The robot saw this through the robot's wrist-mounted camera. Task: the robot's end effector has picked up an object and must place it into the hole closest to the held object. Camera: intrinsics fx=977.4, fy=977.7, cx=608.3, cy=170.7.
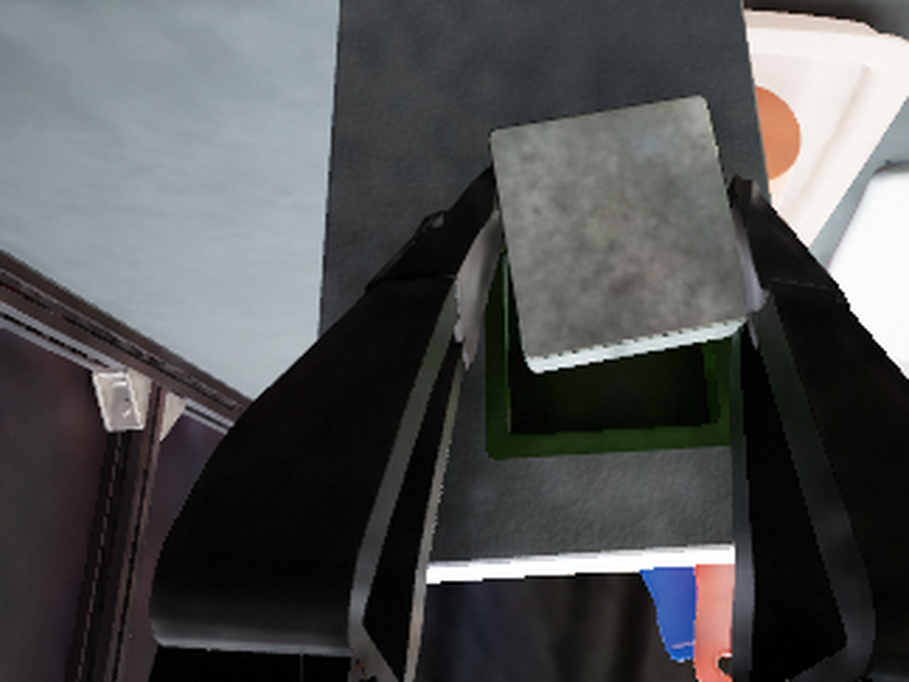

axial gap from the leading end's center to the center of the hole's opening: 9.1 mm
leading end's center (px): [613, 249]
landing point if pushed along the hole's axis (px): [610, 266]
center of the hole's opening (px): [608, 322]
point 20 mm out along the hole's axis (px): [613, 286]
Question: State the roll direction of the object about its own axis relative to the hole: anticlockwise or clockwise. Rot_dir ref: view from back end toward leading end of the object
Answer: anticlockwise
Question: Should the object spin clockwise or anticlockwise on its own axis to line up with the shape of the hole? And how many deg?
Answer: clockwise, 7°
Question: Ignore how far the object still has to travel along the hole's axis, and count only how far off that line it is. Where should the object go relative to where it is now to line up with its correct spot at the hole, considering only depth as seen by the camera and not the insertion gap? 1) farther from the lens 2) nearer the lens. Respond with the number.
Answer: 2
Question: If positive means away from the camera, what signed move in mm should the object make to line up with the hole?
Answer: -10.6 mm
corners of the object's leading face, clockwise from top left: [495, 166], [690, 133], [735, 335], [529, 374]
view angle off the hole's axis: 17°
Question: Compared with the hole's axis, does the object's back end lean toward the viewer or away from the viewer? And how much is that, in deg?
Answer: toward, 9°
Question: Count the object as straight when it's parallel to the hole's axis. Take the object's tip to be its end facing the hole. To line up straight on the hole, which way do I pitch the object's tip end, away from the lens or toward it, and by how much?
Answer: Toward the lens, 9°
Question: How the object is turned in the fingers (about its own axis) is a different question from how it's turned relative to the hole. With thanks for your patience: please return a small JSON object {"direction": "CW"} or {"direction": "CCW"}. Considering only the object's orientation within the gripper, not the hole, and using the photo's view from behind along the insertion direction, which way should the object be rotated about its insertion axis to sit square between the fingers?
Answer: {"direction": "CW"}
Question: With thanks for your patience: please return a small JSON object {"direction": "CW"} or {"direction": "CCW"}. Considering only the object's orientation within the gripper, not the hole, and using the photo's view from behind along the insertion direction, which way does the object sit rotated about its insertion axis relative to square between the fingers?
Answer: {"direction": "CCW"}
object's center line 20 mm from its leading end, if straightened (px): [619, 204]
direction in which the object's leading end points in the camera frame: [-0.03, 0.28, 0.96]
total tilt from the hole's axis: 9°
